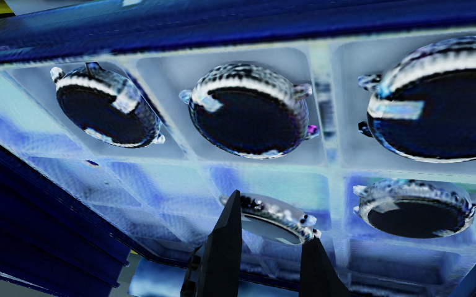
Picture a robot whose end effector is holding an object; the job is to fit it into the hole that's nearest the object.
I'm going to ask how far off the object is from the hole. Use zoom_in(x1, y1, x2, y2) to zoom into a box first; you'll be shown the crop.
zoom_in(140, 67, 370, 297)
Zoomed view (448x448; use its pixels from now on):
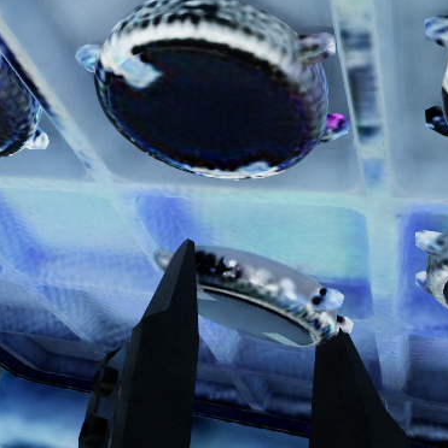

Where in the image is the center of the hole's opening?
(259, 263)

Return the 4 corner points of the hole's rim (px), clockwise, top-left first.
(123, 193), (367, 210), (376, 323), (188, 298)

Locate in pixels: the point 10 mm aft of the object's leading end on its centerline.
(245, 310)

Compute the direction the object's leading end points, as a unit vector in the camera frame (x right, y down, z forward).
[0.34, -0.85, 0.41]

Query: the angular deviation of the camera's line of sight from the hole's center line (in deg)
65

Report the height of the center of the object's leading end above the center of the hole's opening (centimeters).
0.37

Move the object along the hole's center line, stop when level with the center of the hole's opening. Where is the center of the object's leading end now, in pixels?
(259, 262)

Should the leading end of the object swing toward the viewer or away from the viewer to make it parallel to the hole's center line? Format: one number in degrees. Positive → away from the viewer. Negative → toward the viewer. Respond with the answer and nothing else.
8

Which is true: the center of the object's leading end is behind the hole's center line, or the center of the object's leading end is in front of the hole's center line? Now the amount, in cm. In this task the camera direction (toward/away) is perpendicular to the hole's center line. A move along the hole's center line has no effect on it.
0.07 cm in front

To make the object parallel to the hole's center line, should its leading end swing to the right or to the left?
Left
